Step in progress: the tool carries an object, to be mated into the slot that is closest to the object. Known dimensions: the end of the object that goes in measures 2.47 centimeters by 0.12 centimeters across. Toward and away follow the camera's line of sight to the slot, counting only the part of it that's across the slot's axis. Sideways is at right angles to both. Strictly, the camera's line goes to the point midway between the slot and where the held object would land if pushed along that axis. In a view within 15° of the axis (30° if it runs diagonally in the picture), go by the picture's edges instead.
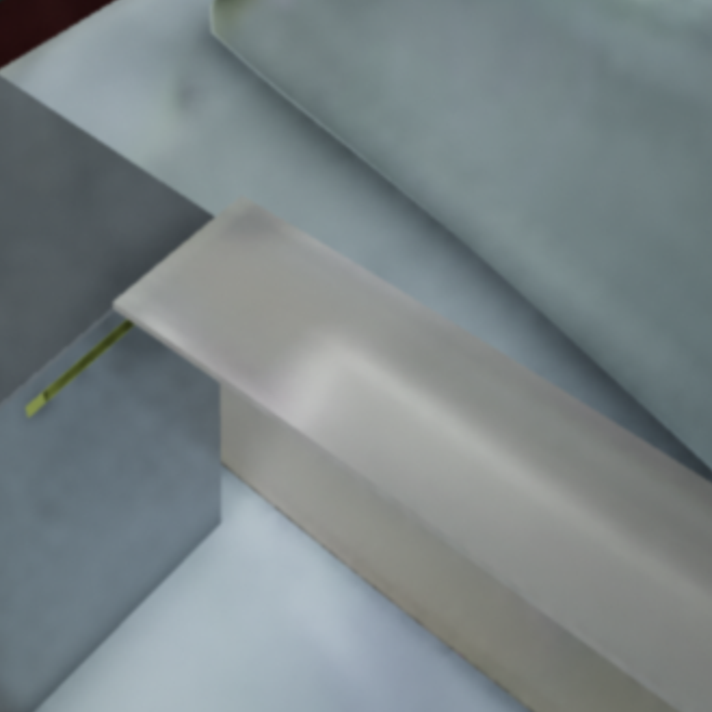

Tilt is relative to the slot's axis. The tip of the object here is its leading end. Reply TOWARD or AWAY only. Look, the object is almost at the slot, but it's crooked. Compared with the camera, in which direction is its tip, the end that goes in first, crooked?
AWAY
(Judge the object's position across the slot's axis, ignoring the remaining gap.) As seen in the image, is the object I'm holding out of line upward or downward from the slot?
upward
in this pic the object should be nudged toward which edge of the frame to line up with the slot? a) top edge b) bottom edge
b
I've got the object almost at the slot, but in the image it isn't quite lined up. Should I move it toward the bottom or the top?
bottom
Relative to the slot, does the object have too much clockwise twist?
Yes.
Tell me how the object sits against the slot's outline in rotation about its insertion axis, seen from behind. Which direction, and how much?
Clockwise, 6.0 degrees
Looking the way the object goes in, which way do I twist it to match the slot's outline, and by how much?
Counterclockwise, 6.0°
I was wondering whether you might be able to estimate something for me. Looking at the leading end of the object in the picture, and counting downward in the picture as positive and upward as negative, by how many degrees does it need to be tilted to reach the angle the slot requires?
-1.7°
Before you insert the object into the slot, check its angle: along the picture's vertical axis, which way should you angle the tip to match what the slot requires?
Up
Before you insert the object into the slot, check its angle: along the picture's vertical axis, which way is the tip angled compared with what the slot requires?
Down
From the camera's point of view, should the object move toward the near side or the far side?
Toward the far side.
